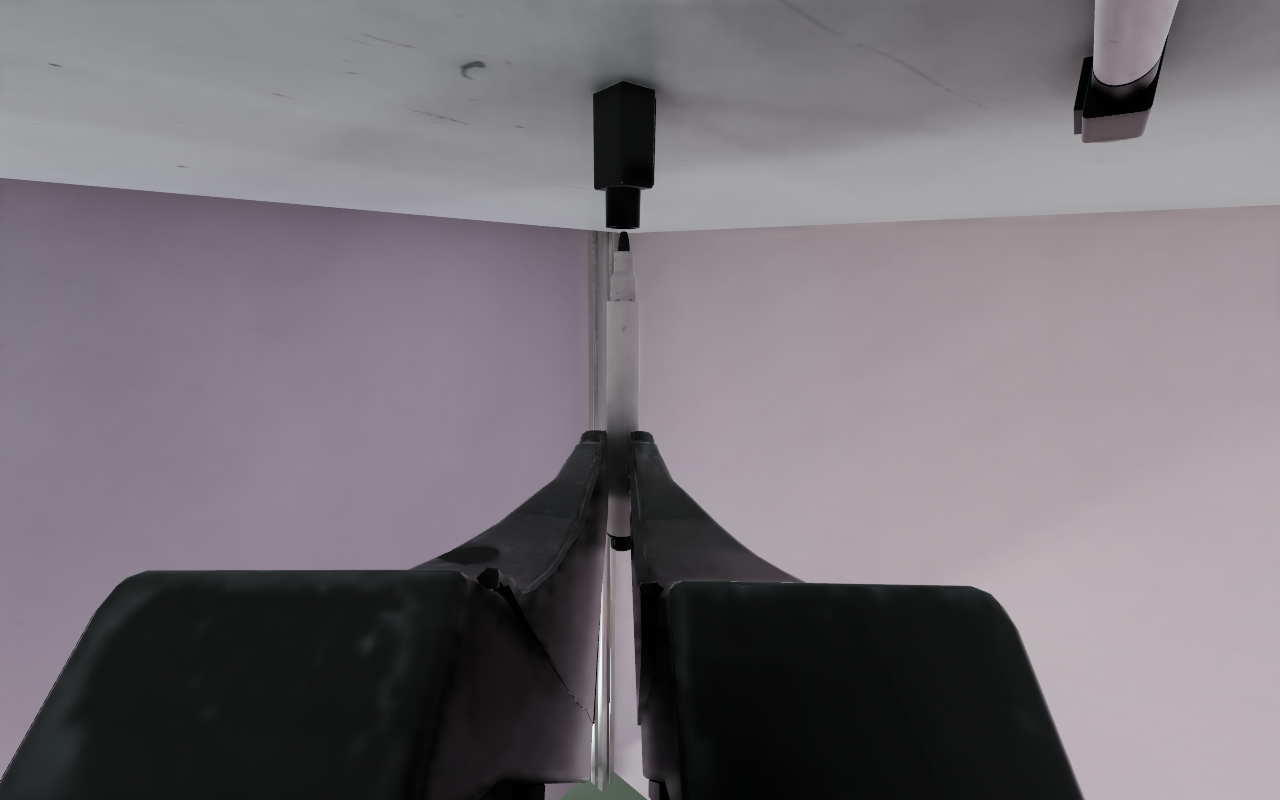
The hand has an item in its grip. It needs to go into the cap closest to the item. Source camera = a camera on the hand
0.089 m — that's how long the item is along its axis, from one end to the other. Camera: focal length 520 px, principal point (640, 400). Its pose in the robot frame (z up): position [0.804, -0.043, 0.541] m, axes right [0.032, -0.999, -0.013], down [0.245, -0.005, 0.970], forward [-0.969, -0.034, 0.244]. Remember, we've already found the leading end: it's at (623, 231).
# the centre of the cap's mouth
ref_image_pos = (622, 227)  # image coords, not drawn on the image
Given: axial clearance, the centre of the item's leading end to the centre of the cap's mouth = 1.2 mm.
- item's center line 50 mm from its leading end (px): (622, 416)
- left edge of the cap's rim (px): (609, 227)
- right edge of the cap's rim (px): (636, 228)
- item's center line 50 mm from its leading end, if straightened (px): (623, 412)
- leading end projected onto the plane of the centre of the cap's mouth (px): (624, 227)
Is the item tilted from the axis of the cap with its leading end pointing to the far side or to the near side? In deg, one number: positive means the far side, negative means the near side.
+4.8
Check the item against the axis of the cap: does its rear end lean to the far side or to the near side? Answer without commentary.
near side
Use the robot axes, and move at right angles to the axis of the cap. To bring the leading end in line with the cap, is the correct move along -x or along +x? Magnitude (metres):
Can't tell exactly from this view: probably between 0.0150 m -x and 0.0000 m. I'd look again from closer, or from another side.
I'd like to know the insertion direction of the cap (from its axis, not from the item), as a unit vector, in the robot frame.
[0.00, 0.00, -1.00]
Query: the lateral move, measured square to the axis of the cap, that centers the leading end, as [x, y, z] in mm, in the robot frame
[-2.9, 0.3, 0.0]
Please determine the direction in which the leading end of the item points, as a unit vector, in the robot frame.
[-0.08, 0.00, -1.00]
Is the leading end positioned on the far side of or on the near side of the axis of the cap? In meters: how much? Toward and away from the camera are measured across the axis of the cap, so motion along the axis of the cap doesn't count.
Unclear from this view: somewhere between 0.0090 m to the near side and 0.0070 m to the far side. A closer look or another angle would help.
